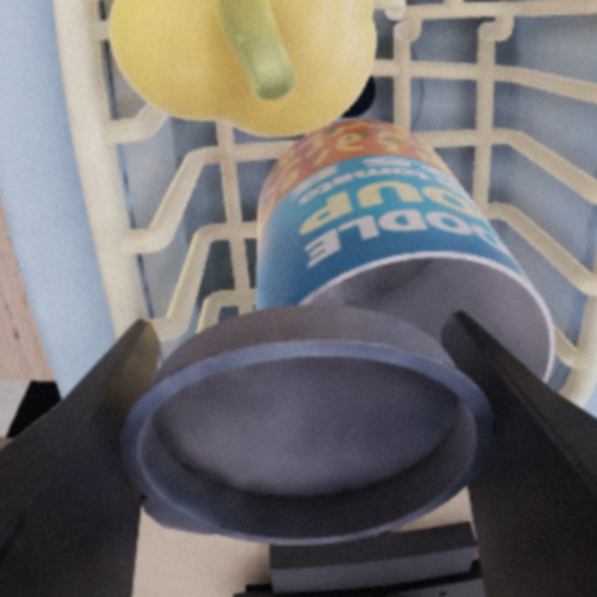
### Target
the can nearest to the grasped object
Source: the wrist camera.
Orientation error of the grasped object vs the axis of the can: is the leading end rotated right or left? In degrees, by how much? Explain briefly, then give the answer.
Leading end at (305, 417)
10 mm back along its center line: (308, 461)
If it were straight, that would be at (309, 456)
The difference has a component of 2.5 px left
At about 5.66 px/mm, that's 2.5 / 5.66 = 0.4 mm
Its tail end leans asin(0.4 / 10) = 2° that way, so its leading end points right
=> Right, 2°

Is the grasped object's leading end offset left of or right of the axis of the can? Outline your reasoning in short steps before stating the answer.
Leading end at (305, 417), can at (411, 385)
Gap along the axis ≈ 6.2 mm
Pushed straight in, it lands at (303, 395)
Its miss has a component of 107.7 px left
Scale that way ≈ 5.07 px/mm
Offset = 107.7 / 5.07 = 21.2 mm
=> Left

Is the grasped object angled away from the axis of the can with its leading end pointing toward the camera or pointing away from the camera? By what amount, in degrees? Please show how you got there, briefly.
If it were straight, the grasped object would be seen about 45° from end-on
It's seen about 53° from end-on
Its tail end leans 53 - 45 = 8° away from the camera, so its leading end points toward the camera
=> Toward, 8°
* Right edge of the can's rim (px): (550, 348)
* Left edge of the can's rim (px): (263, 414)
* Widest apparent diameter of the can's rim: 297 px
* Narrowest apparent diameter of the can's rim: 212 px
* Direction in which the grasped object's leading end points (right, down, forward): [-0.03, -0.50, 0.87]
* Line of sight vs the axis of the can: 44°
